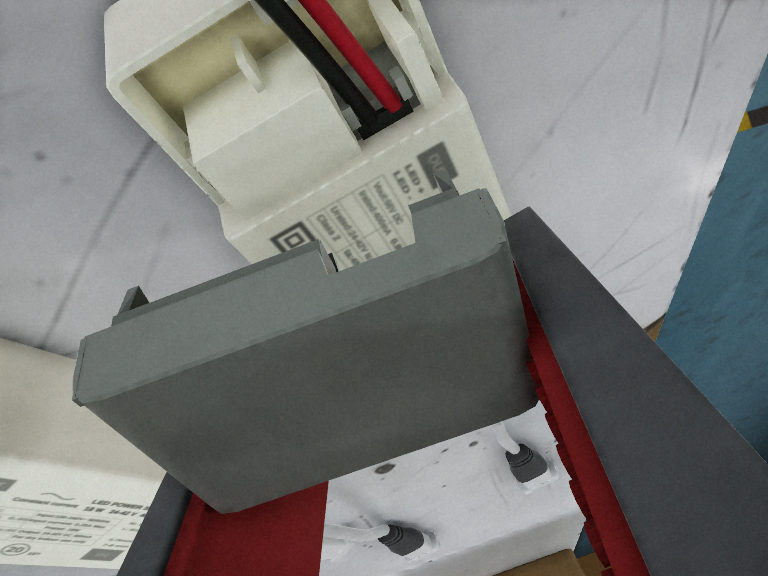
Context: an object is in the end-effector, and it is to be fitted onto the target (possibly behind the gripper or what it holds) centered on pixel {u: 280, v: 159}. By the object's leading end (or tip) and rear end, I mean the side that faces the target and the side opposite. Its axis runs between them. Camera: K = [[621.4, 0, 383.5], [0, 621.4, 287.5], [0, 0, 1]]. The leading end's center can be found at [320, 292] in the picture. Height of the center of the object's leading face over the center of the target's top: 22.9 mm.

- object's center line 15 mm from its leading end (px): [338, 396]
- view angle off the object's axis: 44°
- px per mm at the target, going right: 7.4
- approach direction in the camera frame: [-0.30, -0.71, 0.63]
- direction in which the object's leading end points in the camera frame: [-0.19, -0.69, 0.70]
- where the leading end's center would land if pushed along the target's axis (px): [281, 174]
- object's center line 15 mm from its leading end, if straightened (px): [355, 399]
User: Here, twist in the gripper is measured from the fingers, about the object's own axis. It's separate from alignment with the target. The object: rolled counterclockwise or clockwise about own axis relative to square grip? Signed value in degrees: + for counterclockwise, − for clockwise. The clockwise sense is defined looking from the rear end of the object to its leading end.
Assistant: -14
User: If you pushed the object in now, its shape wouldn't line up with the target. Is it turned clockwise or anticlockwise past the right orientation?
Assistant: It's turned clockwise past it.
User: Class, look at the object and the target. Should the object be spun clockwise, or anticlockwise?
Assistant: anticlockwise
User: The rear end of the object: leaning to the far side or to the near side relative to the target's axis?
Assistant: near side
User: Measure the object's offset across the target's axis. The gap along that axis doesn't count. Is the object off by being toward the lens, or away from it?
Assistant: Away from the lens, 2.5 mm.
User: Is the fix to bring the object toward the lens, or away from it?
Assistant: Toward the lens, 2.5 mm.
